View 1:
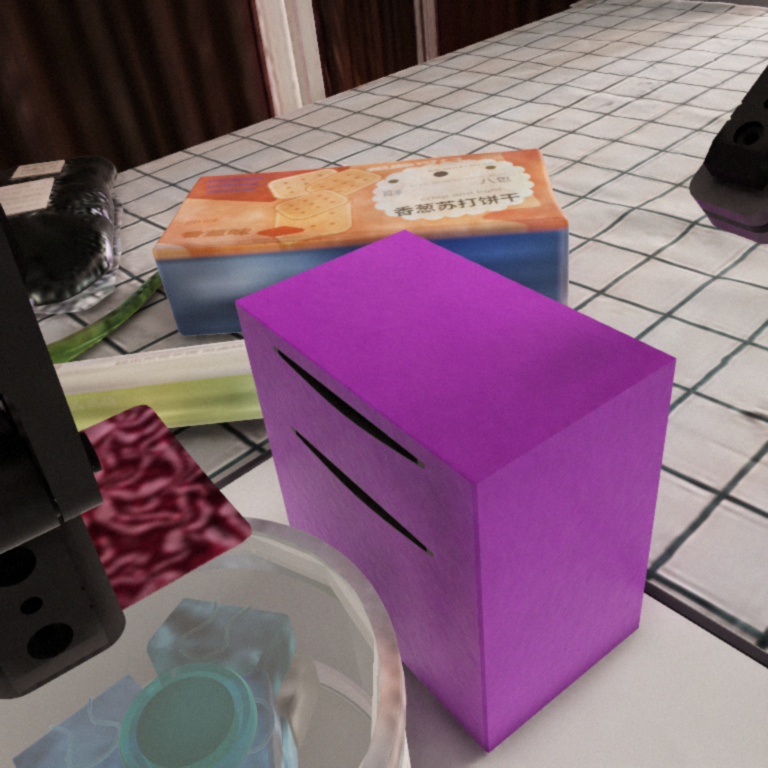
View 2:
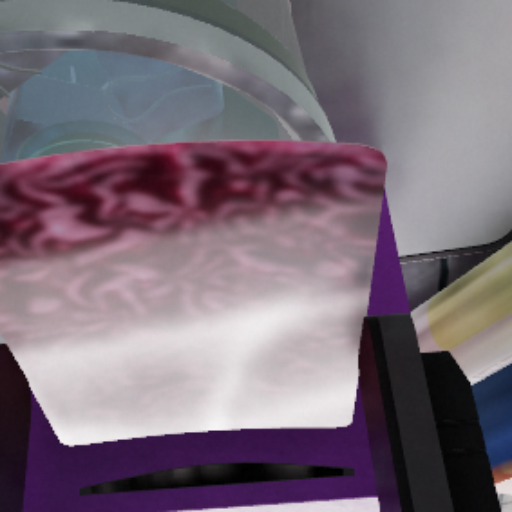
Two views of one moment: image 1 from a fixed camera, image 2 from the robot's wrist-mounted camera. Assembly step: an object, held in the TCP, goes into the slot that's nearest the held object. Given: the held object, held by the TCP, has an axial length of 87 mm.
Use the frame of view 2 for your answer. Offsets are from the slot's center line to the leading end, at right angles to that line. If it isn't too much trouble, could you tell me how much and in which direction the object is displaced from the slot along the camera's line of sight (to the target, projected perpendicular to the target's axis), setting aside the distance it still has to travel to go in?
4.1 mm toward the camera

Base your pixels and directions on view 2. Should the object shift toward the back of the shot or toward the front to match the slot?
Toward the back
